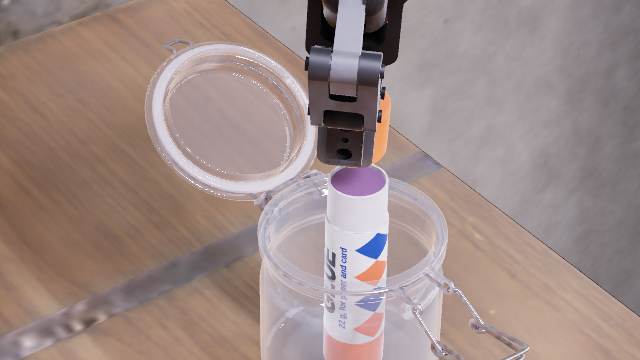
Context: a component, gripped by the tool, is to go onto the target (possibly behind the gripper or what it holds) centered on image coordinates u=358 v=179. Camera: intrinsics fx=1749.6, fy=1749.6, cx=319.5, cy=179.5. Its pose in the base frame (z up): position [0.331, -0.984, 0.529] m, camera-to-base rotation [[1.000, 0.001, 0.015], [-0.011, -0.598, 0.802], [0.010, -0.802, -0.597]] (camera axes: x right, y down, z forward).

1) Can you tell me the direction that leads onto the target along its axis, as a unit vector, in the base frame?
[0.00, 0.00, -1.00]
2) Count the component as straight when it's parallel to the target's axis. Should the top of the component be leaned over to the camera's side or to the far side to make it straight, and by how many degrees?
To the far side, 12 degrees.
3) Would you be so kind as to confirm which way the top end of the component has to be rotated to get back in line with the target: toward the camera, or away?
Away
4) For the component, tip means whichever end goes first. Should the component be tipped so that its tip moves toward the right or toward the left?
Its tip should move toward the right.
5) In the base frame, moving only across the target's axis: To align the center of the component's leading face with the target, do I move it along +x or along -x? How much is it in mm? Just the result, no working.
2 mm +x
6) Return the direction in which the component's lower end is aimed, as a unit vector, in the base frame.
[-0.04, 0.21, -0.98]
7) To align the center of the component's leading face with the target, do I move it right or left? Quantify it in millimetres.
2 mm right
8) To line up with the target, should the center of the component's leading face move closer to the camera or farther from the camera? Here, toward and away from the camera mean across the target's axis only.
farther
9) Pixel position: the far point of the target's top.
[358, 161]
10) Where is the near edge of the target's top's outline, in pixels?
[357, 197]
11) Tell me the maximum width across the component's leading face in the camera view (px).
67
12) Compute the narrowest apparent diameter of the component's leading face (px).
49
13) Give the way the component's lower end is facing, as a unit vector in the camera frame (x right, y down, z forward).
[-0.05, 0.66, 0.75]
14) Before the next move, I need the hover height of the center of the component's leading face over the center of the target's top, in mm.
20
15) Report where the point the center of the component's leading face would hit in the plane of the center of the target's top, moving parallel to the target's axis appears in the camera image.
[352, 182]
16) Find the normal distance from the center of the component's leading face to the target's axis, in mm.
3
